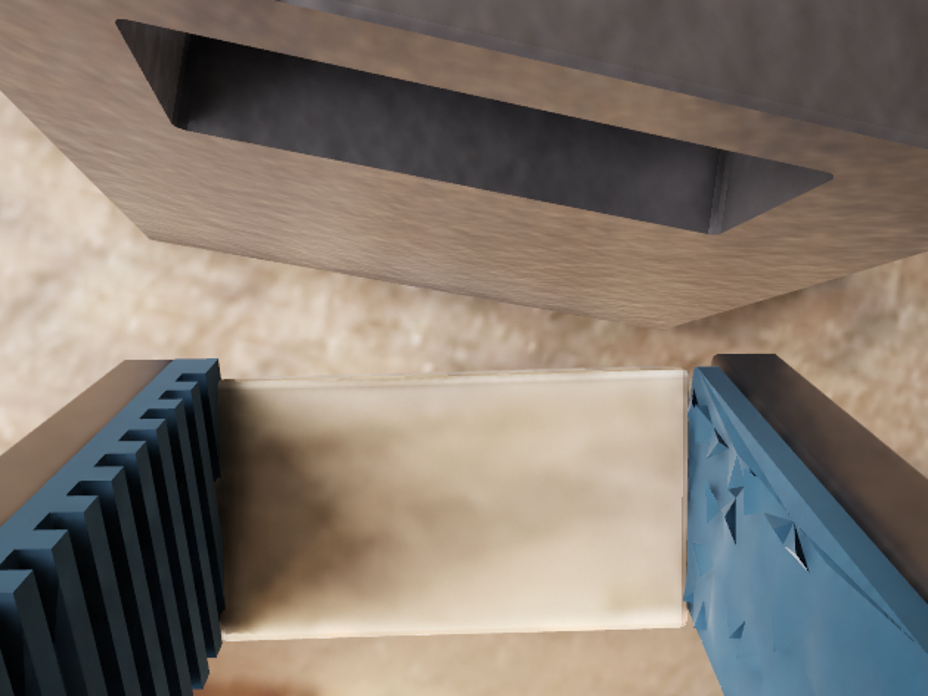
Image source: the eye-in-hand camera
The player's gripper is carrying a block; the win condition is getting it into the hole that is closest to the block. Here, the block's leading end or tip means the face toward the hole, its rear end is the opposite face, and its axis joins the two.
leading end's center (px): (450, 371)
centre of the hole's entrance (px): (478, 149)
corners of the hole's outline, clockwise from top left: (111, 16), (840, 175), (718, 236), (172, 127)
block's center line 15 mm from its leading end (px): (455, 519)
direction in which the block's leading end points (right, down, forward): [-0.03, -1.00, -0.08]
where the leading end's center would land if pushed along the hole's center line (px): (471, 228)
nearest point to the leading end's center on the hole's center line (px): (450, 344)

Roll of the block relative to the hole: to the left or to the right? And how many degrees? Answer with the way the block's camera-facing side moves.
10° left

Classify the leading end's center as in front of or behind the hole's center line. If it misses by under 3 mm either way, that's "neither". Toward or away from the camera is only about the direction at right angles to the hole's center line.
behind

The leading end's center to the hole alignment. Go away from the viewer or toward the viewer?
toward

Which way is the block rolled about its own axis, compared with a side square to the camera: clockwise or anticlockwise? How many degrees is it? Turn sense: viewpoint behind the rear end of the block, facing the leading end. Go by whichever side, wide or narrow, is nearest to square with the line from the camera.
2° anticlockwise

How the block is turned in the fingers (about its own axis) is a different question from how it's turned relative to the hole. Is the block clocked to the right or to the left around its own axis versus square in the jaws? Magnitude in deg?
0°

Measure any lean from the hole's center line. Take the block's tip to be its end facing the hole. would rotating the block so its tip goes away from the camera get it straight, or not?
yes
